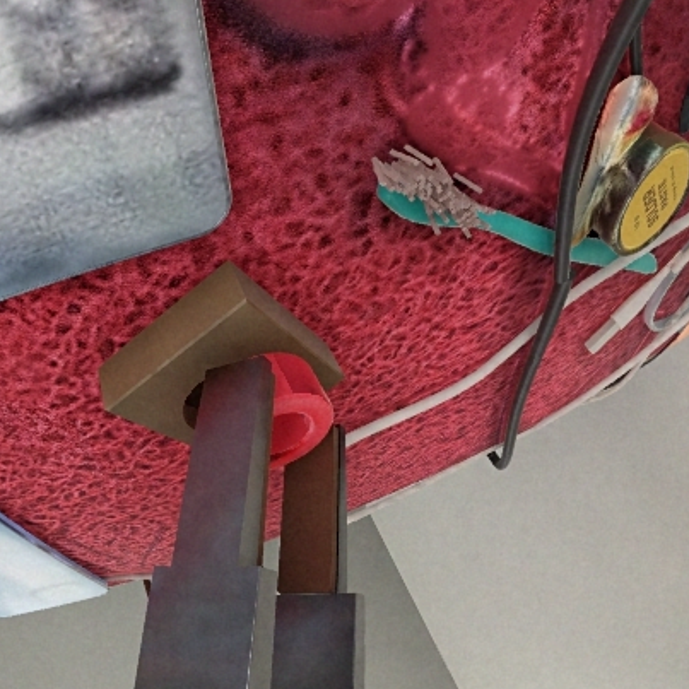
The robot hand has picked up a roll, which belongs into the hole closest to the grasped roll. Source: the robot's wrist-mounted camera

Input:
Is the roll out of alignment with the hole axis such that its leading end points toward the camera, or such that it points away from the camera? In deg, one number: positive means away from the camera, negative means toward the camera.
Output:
3.4
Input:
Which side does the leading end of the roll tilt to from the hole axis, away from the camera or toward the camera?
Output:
Away
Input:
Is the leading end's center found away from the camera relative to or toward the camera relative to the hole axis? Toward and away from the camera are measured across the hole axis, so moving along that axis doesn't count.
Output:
Toward
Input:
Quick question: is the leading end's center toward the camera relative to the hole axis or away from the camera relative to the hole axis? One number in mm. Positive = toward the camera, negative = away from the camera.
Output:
2.4
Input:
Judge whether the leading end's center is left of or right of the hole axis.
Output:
Right
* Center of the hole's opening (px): [238, 401]
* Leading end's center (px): [258, 392]
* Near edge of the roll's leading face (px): [245, 357]
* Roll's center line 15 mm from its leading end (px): [278, 435]
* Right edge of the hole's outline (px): [291, 379]
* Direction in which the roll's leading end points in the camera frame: [-0.36, -0.61, 0.71]
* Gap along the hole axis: 1.5 mm
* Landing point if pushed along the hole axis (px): [257, 388]
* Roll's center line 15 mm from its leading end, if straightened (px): [277, 437]
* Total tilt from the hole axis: 3.8 deg
